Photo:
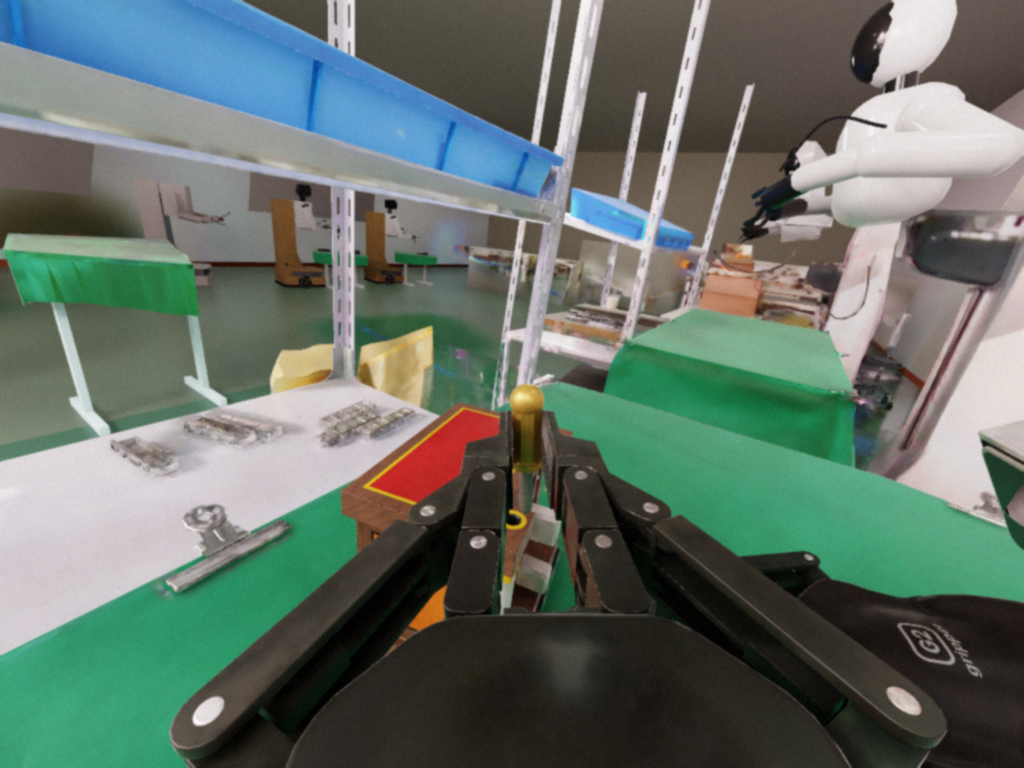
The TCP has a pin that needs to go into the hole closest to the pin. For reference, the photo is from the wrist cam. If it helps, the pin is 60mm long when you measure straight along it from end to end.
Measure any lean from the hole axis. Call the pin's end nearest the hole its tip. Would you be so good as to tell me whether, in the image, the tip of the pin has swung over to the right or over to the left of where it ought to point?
It has swung 6.9° over to the right.

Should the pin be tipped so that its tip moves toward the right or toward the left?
Its tip should move toward the left.

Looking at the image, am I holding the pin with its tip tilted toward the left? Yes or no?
No

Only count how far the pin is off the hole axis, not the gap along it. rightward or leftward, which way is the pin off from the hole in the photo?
rightward

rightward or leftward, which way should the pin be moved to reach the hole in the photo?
leftward

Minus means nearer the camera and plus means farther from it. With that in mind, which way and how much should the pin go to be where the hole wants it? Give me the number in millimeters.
+3 mm

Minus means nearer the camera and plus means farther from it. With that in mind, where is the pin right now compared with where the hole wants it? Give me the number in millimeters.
-3 mm

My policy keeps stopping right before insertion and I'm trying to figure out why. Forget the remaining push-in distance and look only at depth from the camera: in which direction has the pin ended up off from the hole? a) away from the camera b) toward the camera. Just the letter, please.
b
